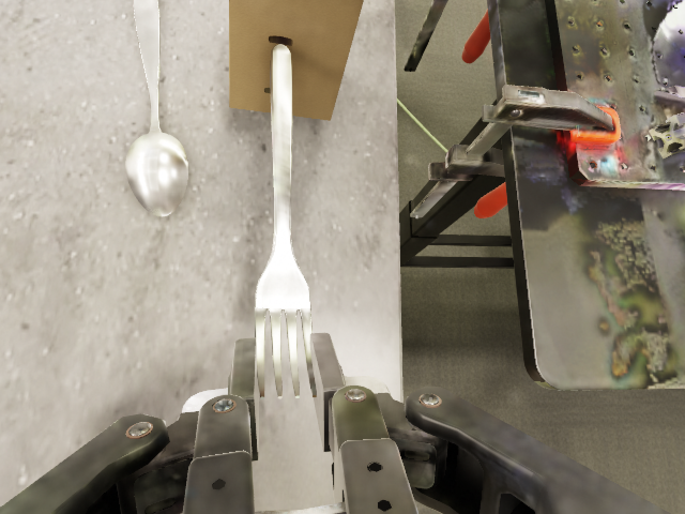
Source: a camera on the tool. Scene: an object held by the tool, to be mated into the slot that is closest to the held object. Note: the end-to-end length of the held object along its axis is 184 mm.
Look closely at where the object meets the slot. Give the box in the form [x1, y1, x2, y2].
[230, 10, 340, 120]
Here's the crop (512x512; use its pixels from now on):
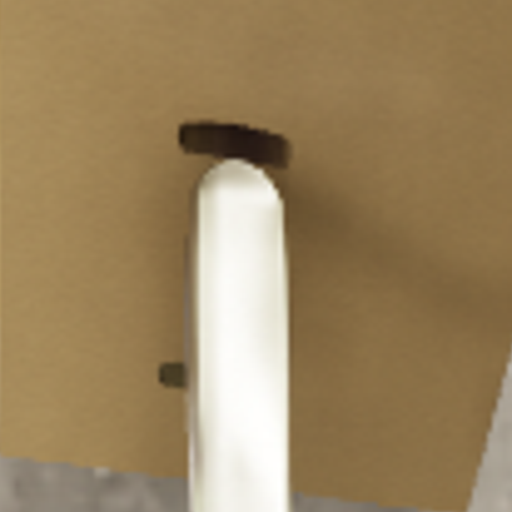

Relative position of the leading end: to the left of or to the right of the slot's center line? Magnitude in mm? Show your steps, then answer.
Leading end at (237, 168), slot at (236, 142)
Gap along the axis ≈ 2.4 mm
Pushed straight in, it lands at (237, 154)
Its miss has a component of 2.0 px to the right
Scale that way ≈ 8.8 px/mm
Offset = 2.0 / 8.8 = 0.2 mm
Answer: Right, 0.2 mm

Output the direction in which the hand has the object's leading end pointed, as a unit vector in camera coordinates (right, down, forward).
[-0.07, -0.89, 0.46]

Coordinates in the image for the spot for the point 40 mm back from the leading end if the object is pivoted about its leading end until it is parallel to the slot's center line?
(231, 421)

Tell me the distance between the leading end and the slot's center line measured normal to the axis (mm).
1.5 mm
